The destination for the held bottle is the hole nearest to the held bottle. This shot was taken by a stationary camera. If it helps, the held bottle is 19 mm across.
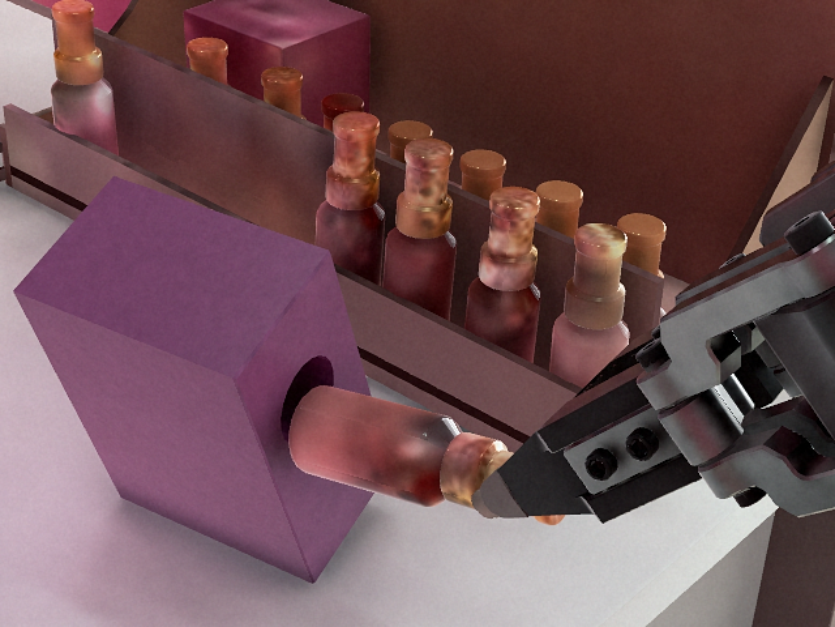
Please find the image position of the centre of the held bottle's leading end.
(310, 427)
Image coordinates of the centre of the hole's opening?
(307, 400)
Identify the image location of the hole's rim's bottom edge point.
(290, 444)
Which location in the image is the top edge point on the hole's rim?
(325, 356)
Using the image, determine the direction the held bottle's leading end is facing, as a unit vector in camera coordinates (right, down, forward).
[-0.86, -0.18, 0.48]
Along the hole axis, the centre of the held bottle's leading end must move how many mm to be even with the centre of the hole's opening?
4 mm
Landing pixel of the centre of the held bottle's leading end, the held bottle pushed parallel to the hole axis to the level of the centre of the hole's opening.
(296, 421)
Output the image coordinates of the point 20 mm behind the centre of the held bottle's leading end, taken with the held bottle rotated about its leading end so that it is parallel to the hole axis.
(390, 459)
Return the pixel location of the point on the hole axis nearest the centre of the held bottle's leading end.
(321, 405)
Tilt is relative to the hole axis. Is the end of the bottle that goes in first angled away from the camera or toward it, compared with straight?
away
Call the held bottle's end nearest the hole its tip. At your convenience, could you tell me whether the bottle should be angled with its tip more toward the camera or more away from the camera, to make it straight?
Toward
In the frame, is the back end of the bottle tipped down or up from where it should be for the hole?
up
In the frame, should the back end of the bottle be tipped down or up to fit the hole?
down
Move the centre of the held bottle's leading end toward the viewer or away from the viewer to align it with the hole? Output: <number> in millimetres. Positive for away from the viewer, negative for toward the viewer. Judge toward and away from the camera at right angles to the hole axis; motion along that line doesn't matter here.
1
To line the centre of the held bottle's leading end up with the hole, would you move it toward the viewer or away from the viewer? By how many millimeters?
1 mm away
